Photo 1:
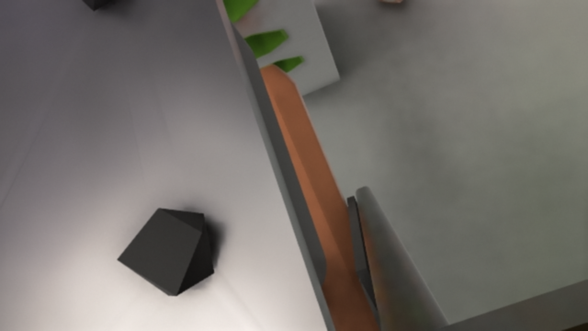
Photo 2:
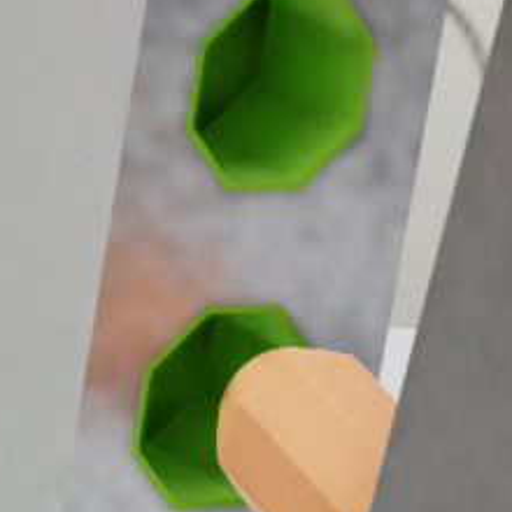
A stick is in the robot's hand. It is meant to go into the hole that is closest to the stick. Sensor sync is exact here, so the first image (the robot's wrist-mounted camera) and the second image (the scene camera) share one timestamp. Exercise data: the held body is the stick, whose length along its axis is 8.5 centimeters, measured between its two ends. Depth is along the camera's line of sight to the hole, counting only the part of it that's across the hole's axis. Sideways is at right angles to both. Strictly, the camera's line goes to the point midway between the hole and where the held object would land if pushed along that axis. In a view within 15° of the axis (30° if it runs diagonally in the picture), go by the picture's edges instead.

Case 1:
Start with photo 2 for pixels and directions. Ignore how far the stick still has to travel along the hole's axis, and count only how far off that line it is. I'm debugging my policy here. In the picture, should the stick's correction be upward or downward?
Downward

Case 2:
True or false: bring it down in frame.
True

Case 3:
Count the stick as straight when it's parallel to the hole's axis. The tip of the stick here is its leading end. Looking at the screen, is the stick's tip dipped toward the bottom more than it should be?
No

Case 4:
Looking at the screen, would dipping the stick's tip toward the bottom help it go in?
Yes

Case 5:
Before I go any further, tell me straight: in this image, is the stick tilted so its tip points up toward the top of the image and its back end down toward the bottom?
Yes
